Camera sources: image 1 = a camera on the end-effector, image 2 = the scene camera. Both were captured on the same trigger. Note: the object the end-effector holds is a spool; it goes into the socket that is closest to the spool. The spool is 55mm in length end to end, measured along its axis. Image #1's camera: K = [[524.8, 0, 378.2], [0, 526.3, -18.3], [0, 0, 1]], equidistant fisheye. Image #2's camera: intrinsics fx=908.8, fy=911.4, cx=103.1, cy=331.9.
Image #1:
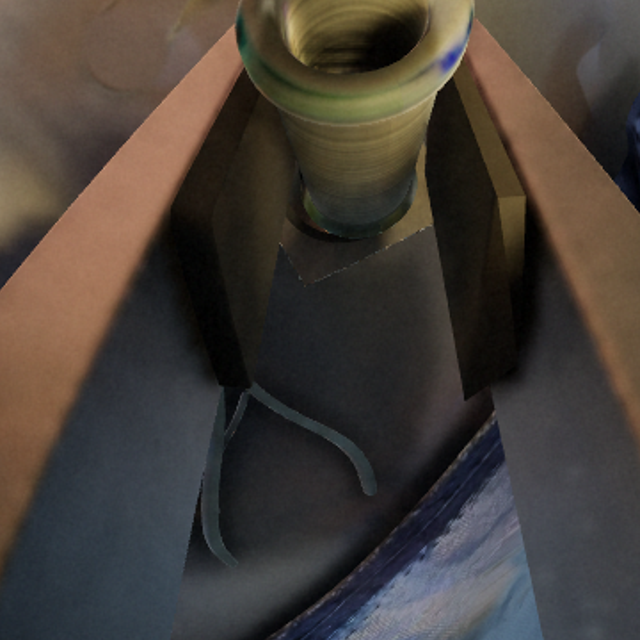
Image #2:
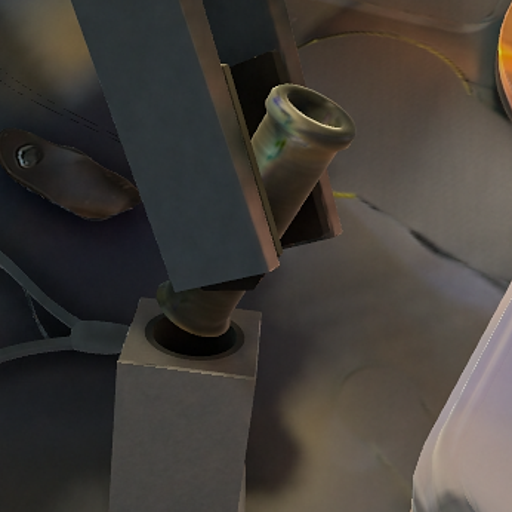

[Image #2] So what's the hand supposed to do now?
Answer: Tilt the spool's back end 20.3° left and 8.0° to the far side, pivoting on its leading end. Move the spool 0.9 mm right and 2.7 mm to the far side. Then guide it straight in.
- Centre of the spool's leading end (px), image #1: (359, 184)
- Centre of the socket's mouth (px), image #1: (343, 181)
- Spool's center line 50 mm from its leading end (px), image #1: (341, 53)
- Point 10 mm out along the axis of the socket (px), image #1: (343, 189)
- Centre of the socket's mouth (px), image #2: (194, 333)
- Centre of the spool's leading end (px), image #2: (193, 307)
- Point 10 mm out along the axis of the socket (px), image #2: (198, 296)
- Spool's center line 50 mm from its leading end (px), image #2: (298, 122)
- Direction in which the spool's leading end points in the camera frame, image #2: [-0.37, 0.73, 0.58]
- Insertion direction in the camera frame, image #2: [-0.04, 0.88, 0.47]
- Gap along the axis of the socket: 8.3 mm
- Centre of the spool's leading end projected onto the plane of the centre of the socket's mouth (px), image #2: (190, 338)
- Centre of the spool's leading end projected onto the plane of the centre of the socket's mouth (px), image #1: (357, 178)

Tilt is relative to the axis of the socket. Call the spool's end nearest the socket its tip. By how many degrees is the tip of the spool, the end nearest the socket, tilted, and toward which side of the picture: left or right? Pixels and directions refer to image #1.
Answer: 3.7° to the right

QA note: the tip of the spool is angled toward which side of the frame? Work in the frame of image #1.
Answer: Right

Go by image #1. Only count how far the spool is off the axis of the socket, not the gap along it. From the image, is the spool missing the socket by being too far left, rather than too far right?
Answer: No

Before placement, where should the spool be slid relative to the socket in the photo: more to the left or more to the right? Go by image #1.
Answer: It should be slid more to the left.
